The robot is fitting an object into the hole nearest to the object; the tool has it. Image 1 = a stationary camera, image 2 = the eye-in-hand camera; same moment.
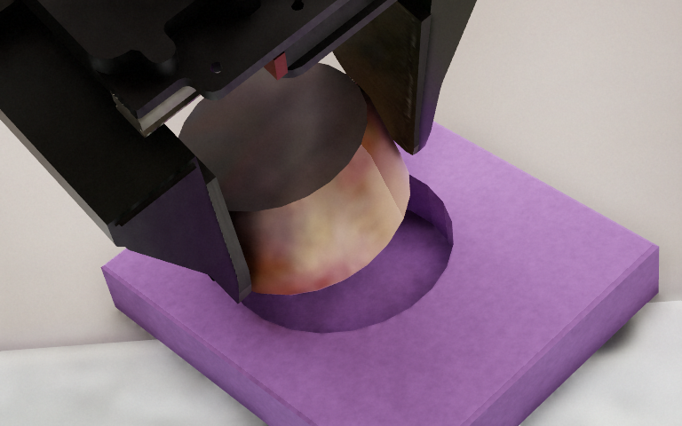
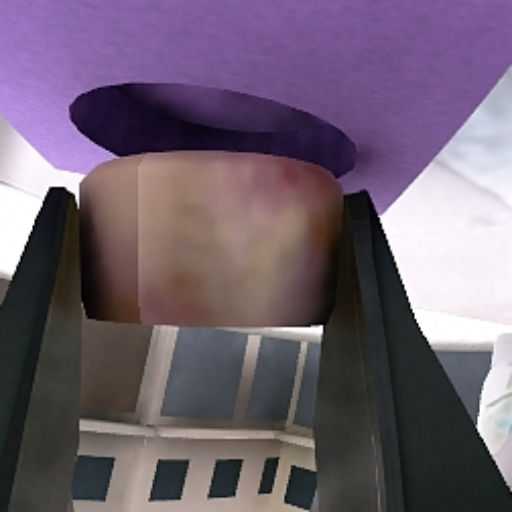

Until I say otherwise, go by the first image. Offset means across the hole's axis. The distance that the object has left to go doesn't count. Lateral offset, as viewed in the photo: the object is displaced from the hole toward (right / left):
Left
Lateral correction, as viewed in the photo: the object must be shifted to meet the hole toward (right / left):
Right
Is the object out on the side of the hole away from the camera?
Yes
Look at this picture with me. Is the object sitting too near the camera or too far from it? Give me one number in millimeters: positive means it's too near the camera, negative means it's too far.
-8.5 mm
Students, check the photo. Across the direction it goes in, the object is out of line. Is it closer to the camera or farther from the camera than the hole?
Farther
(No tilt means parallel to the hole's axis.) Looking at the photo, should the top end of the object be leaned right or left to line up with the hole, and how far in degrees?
Right, 8°
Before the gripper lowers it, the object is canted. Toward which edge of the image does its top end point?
Left
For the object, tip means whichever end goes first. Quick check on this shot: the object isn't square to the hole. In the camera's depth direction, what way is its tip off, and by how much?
Away from the camera, 3°
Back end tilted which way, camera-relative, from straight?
Toward the camera.
